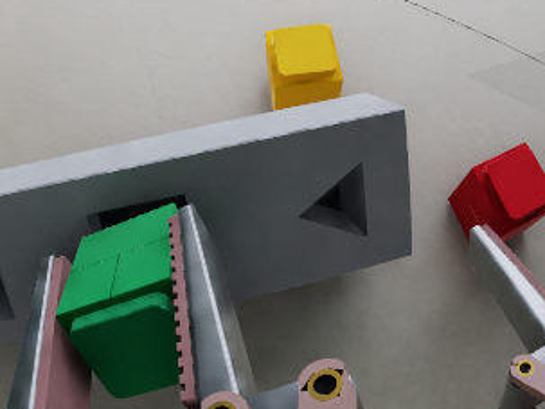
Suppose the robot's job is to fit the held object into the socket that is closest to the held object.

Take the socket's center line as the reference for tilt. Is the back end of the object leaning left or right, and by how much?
Left, 6°

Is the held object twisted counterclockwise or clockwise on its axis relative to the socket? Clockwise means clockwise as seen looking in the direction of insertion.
counterclockwise

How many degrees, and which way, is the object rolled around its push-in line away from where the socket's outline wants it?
13° counterclockwise.

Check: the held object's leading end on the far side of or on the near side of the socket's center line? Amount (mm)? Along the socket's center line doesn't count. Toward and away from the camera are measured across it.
0 mm

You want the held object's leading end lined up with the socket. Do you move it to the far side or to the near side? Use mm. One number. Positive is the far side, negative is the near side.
0

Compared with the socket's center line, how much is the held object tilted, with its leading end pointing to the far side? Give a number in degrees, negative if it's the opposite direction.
-7

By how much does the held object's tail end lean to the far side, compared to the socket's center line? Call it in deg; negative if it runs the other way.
7

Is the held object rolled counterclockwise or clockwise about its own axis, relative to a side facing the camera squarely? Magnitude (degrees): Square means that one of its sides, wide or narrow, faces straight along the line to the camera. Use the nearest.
counterclockwise, 32°

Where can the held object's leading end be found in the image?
(149, 261)

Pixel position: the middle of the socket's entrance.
(147, 250)

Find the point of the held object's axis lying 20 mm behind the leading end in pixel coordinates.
(144, 300)

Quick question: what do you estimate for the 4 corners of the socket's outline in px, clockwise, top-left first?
(86, 214), (187, 193), (205, 283), (110, 302)

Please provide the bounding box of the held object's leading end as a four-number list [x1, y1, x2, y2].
[80, 201, 215, 312]

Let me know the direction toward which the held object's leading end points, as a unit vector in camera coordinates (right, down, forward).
[0.06, -0.39, 0.92]

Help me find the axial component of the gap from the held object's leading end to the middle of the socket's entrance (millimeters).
8 mm

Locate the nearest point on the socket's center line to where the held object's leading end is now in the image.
(148, 260)

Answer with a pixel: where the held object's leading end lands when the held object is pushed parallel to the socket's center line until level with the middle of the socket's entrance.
(148, 251)
